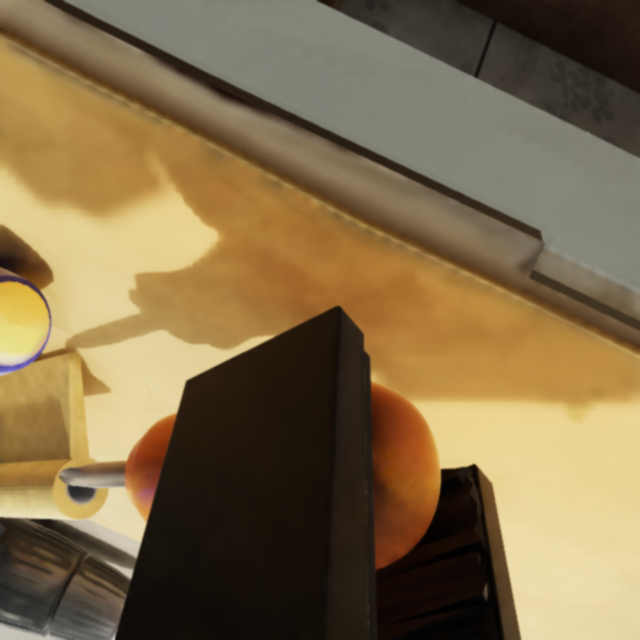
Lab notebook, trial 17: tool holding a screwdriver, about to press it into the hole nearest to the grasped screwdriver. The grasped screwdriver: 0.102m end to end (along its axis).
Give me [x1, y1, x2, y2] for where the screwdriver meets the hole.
[0, 400, 200, 600]
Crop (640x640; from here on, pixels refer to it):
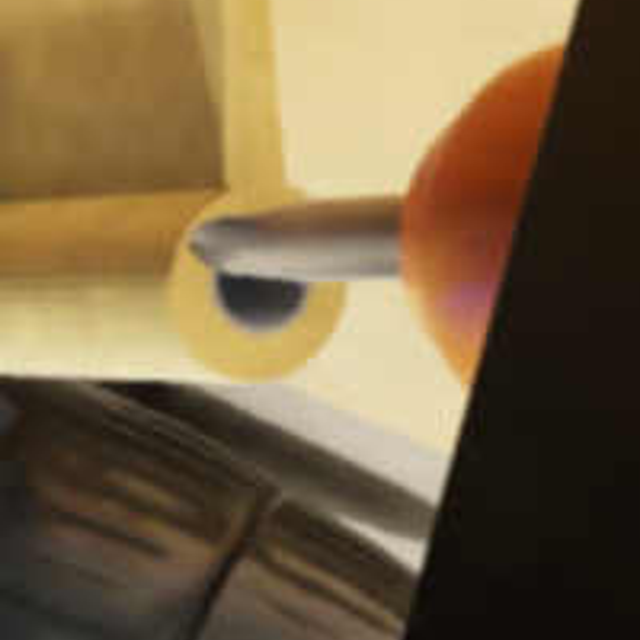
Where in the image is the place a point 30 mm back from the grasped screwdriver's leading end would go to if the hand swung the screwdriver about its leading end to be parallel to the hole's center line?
x=422, y=232
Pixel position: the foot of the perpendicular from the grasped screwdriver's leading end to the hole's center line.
x=309, y=280
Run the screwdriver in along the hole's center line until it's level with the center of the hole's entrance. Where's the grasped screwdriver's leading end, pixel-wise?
x=146, y=242
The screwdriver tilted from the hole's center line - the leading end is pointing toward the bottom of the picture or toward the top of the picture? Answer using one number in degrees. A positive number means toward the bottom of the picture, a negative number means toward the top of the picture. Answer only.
-1
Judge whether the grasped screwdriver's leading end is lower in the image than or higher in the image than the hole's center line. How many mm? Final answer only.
higher, 3.2 mm
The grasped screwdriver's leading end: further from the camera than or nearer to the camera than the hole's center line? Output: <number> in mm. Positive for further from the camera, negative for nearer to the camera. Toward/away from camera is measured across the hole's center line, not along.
-9.8
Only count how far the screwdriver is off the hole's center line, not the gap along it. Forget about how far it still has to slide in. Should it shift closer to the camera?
No
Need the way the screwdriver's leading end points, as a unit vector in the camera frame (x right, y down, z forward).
[-0.74, 0.14, 0.65]
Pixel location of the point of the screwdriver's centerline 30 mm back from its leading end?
x=422, y=239
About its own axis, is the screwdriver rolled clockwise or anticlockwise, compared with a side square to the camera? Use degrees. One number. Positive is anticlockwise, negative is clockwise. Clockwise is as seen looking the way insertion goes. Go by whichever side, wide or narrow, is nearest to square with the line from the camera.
8
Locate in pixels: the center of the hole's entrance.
x=262, y=281
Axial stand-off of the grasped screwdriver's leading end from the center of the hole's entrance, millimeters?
6.9 mm
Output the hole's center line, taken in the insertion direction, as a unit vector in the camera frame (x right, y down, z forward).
[-0.74, 0.16, 0.65]
